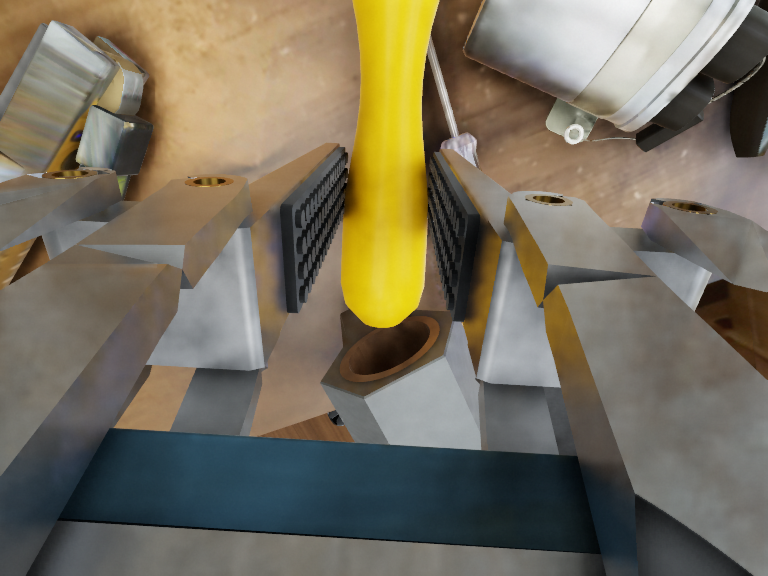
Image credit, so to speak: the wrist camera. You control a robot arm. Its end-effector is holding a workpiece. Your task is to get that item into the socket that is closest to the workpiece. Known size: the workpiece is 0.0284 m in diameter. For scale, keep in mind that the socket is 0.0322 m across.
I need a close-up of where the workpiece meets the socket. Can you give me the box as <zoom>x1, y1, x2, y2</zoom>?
<zoom>170, 0, 610, 440</zoom>
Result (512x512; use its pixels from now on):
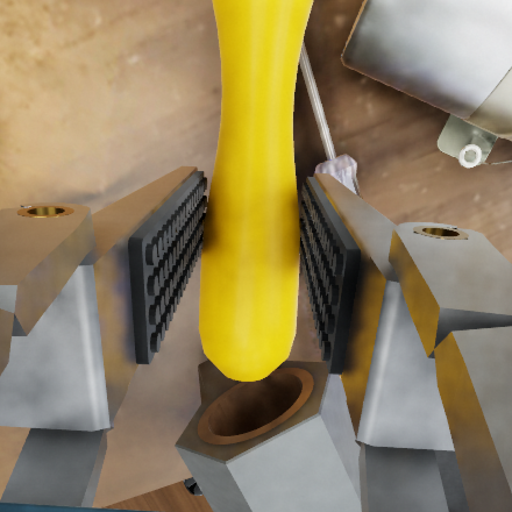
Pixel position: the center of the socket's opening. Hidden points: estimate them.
(254, 402)
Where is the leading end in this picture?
(245, 371)
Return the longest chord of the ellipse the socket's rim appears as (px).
104 px
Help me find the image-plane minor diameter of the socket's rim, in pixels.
45 px
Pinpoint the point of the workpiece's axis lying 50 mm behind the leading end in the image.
(251, 201)
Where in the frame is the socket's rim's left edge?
(207, 426)
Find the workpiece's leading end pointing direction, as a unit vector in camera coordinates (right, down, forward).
[-0.03, 0.93, 0.36]
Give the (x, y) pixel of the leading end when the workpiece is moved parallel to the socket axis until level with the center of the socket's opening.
(260, 399)
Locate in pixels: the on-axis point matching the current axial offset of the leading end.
(239, 374)
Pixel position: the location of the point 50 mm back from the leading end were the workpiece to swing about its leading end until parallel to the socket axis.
(169, 218)
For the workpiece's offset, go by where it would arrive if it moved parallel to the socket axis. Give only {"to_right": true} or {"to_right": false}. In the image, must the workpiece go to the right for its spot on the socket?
{"to_right": false}
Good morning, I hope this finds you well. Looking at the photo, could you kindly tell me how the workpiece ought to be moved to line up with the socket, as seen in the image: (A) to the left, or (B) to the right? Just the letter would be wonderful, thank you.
A
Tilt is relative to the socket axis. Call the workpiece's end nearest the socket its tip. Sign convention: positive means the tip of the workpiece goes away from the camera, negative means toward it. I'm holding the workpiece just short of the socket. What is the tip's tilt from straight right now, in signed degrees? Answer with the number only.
6.9
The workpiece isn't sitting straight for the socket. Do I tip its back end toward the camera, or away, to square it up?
Away
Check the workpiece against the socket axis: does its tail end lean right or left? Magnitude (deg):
Right, 25.6 degrees
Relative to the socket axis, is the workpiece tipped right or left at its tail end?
Right
